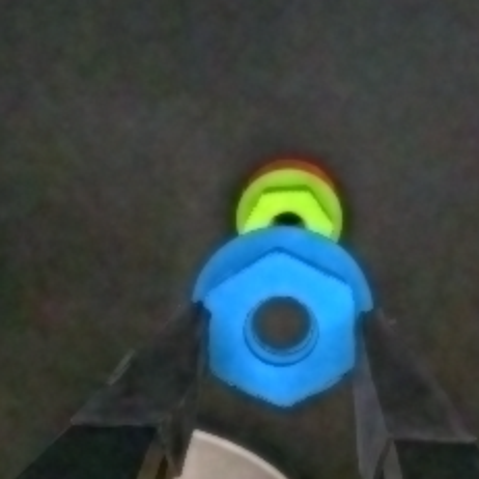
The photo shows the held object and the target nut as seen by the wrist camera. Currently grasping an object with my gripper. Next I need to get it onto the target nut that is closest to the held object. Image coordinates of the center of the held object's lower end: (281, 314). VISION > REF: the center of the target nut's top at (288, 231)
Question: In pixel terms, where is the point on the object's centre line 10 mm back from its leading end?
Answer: (281, 327)
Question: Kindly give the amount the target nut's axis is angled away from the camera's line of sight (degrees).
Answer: 17°
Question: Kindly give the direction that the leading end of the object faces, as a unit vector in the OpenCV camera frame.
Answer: [0.01, 0.13, 0.99]
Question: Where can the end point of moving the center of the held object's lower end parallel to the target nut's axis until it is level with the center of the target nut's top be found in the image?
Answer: (291, 212)
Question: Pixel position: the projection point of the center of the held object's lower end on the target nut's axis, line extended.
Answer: (276, 341)
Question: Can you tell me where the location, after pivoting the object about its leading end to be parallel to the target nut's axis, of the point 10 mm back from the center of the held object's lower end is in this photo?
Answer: (279, 337)
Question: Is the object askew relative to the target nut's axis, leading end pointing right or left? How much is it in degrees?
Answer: Left, 1°
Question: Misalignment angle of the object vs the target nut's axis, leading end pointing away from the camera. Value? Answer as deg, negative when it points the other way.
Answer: 11
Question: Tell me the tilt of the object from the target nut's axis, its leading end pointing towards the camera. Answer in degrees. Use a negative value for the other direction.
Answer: -11
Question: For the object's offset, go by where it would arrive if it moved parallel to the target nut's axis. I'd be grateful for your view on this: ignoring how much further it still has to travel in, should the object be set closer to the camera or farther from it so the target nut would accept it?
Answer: farther
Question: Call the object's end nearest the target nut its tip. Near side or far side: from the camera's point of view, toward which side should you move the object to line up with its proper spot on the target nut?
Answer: Far side
